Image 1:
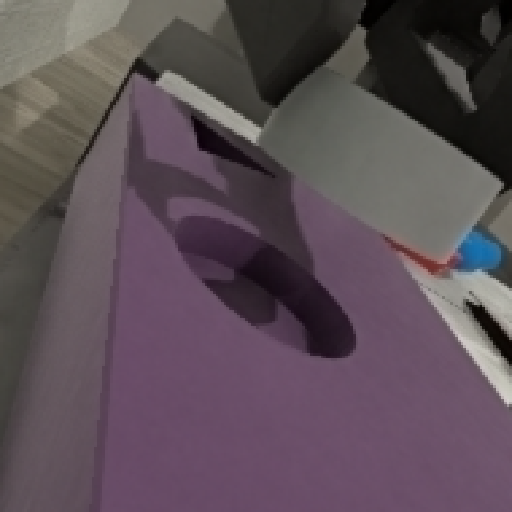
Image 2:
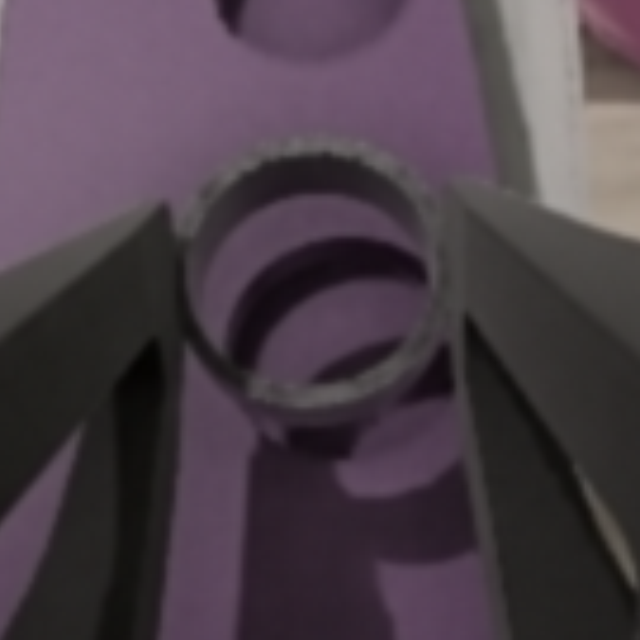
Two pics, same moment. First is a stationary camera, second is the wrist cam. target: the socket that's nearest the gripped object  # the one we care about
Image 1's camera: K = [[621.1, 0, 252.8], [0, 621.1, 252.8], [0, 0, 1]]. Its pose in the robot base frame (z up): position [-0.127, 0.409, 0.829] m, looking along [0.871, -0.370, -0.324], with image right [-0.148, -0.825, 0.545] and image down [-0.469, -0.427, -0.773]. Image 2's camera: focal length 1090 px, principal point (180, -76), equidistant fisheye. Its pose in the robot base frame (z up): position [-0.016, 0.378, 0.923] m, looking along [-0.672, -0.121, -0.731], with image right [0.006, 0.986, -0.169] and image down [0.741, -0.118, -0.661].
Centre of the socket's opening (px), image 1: (267, 281)
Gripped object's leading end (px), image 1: (350, 199)
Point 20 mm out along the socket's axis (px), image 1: (360, 153)
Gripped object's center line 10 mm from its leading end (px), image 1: (397, 128)
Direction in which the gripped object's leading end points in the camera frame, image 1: [-0.53, 0.82, 0.24]
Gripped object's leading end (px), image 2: (315, 298)
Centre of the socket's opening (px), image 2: (344, 344)
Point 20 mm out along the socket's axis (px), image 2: (336, 278)
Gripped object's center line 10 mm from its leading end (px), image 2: (310, 268)
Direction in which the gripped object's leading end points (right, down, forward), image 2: [0.16, 0.59, 0.79]
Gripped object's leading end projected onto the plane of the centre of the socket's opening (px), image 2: (323, 344)
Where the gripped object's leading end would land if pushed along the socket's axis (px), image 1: (283, 289)

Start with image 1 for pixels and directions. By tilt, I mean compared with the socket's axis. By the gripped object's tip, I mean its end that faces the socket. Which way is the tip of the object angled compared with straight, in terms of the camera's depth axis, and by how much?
Toward the camera, 5°

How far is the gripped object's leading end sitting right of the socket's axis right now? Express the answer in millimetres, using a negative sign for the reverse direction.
2

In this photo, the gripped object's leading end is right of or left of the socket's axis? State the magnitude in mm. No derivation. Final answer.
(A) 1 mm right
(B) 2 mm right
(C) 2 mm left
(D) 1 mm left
B

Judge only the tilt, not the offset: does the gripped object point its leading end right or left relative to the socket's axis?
Right

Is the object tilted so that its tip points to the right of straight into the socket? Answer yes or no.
yes
